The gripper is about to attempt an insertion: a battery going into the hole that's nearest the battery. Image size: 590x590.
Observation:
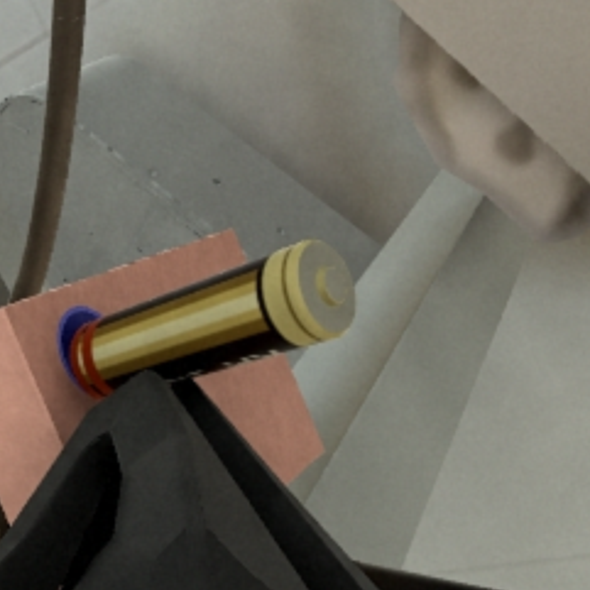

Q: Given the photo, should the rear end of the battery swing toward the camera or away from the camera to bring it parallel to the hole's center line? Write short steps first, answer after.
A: If it were straight, the battery would be seen about 51° from end-on
It's seen about 43° from end-on
Its rear end leans 51 - 43 = 8° toward the camera, so its leading end points away from the camera
Answer: away
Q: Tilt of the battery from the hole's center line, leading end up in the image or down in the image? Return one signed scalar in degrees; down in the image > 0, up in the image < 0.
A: -2
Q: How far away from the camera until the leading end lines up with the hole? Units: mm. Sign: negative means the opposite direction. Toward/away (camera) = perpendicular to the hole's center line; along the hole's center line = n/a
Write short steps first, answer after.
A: Leading end at [98, 362], hole at [92, 351]
Gap along the axis ≈ 3.2 mm
Pushed straight in, it lands at [85, 367]
Its miss has a component of 11.6 px toward the camera
Scale that way ≈ 3.6 px/mm
Offset = 11.6 / 3.6 = 3.2 mm
Answer: 3.2
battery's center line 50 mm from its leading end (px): [335, 284]
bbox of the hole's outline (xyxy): [61, 311, 120, 392]
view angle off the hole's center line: 51°
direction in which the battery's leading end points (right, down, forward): [-0.67, 0.22, 0.71]
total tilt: 8°
